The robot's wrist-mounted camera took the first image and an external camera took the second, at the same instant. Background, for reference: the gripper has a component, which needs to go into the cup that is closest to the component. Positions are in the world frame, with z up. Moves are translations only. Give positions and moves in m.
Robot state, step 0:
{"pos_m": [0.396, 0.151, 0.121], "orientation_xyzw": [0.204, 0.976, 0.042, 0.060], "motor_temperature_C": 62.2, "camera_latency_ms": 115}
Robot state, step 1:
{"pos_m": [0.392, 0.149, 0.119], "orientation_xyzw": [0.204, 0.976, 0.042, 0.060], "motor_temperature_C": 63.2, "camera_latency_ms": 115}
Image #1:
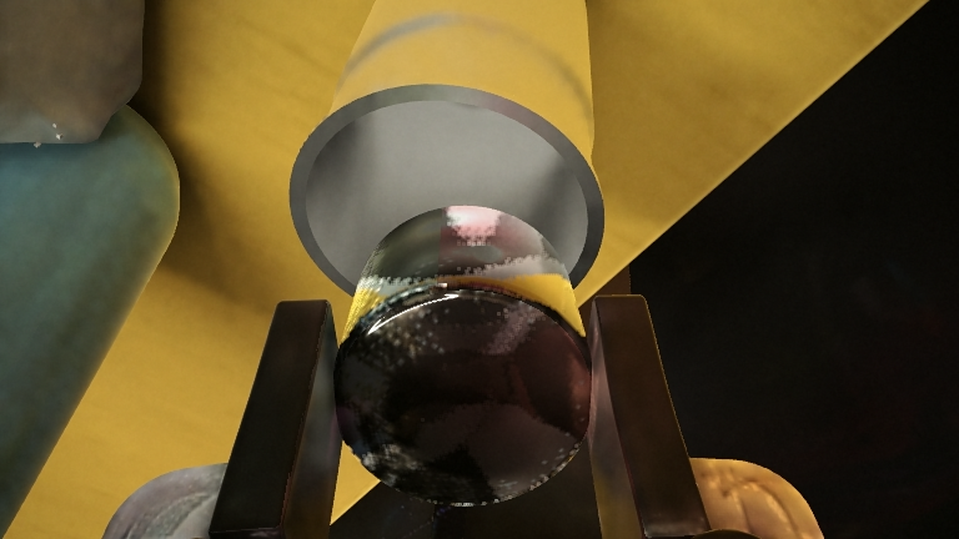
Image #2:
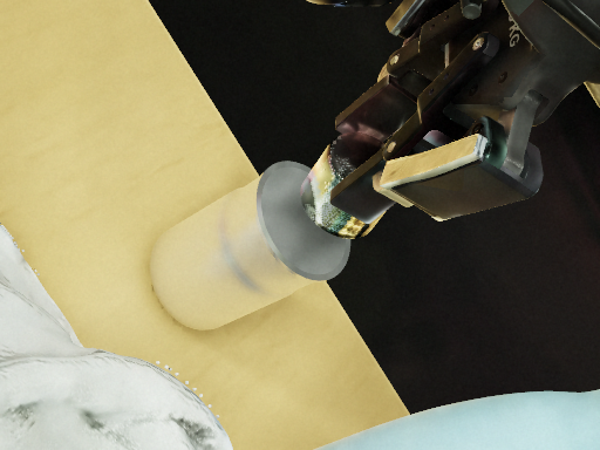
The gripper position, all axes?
[0.392, 0.149, 0.119]

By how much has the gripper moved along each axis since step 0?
[-0.004, -0.002, -0.002]
